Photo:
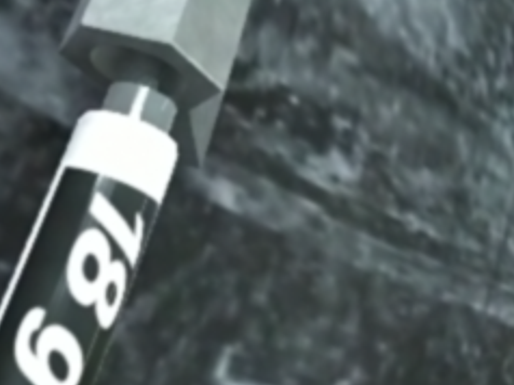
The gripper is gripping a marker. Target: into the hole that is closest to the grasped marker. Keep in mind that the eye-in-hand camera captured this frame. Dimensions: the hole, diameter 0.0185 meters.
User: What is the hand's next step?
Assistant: Move the marker 2.5 mm to the left and 4.2 mm further from the camera. Then slide it straight in.
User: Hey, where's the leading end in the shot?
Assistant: (150, 77)
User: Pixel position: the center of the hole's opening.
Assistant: (137, 72)
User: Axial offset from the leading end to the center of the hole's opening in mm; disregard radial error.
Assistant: 1.9 mm
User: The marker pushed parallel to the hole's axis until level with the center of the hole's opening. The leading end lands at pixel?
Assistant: (154, 68)
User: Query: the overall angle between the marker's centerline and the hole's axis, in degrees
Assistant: 1°
